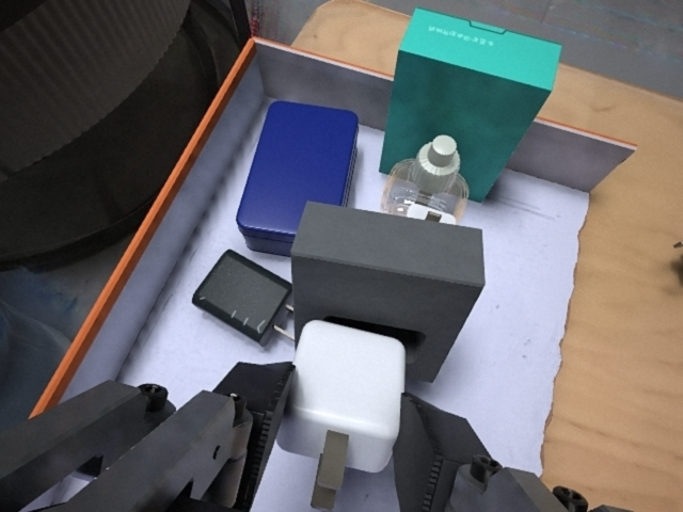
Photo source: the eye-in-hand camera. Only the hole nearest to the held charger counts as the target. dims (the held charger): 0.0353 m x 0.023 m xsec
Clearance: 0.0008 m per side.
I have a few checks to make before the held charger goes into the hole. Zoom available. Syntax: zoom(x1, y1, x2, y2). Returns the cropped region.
zoom(170, 162, 520, 512)
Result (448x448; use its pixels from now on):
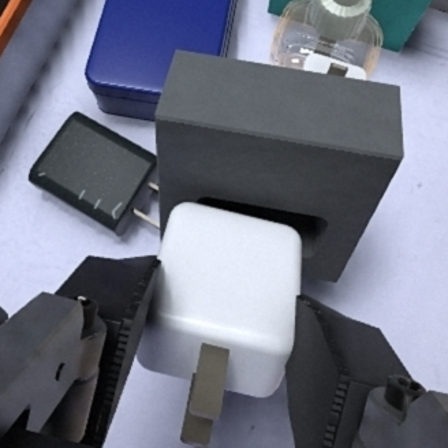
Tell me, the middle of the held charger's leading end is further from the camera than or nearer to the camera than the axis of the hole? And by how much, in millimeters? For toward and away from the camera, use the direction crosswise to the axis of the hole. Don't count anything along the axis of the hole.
5.2 mm nearer
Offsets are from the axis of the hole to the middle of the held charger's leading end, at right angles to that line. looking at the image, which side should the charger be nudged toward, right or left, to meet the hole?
right
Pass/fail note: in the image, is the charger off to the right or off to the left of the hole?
Off to the left
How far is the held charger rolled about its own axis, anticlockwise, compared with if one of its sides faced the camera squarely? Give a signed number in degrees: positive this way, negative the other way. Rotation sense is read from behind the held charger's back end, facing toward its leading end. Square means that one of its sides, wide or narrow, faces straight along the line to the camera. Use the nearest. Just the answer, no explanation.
-5
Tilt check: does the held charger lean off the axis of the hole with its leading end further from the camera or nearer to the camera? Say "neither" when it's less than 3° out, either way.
Further
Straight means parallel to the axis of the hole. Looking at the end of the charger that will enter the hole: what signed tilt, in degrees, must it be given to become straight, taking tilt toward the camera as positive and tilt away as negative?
15°
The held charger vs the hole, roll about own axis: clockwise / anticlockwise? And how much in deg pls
5° clockwise
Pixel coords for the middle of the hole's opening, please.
x=258, y=228
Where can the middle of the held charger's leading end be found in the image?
x=231, y=237
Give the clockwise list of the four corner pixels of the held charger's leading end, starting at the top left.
x=181, y=196, x=297, y=224, x=277, y=275, x=171, y=249
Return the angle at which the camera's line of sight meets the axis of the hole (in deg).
60
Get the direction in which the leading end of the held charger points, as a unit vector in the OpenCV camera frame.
[0.14, -0.56, 0.81]
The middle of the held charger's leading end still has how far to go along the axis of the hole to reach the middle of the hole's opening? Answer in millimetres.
7.0 mm
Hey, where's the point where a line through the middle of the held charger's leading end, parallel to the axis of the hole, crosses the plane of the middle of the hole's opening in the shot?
x=235, y=215
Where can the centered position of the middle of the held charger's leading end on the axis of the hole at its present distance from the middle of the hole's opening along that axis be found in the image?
x=255, y=250
